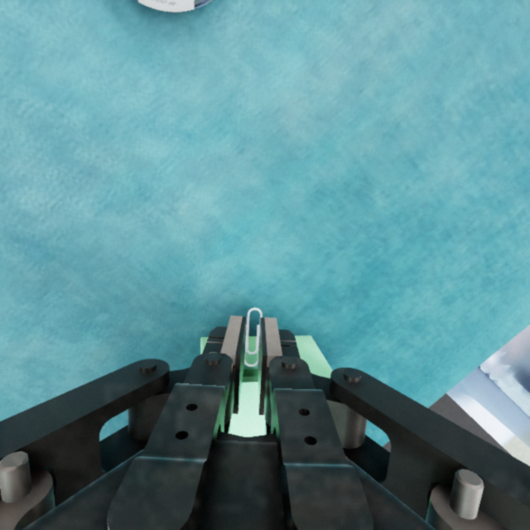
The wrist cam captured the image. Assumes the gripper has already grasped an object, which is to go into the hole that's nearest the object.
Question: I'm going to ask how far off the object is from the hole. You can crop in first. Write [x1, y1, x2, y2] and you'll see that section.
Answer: [210, 280, 310, 380]
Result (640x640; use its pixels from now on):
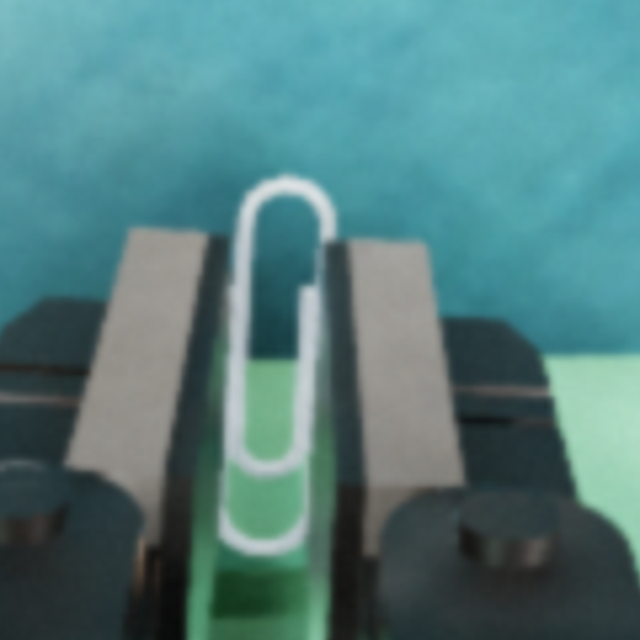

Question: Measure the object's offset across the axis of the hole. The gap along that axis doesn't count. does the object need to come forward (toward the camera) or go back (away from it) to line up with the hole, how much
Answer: forward, 4 mm

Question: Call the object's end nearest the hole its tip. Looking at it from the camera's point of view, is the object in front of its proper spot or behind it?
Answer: behind

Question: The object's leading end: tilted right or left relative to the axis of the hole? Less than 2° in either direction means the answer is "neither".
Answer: neither

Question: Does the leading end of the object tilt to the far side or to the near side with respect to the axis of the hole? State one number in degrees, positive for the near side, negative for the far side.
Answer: -1

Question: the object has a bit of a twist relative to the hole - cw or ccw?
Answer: cw

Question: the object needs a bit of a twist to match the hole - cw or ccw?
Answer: ccw
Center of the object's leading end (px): (262, 554)
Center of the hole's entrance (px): (265, 592)
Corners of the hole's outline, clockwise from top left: (170, 571), (348, 566), (362, 613), (178, 619)
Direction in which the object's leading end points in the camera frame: [-0.06, 0.96, 0.27]

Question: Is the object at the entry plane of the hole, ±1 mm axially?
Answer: Yes
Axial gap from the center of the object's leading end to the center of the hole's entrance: 1 mm
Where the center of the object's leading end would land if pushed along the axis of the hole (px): (261, 562)
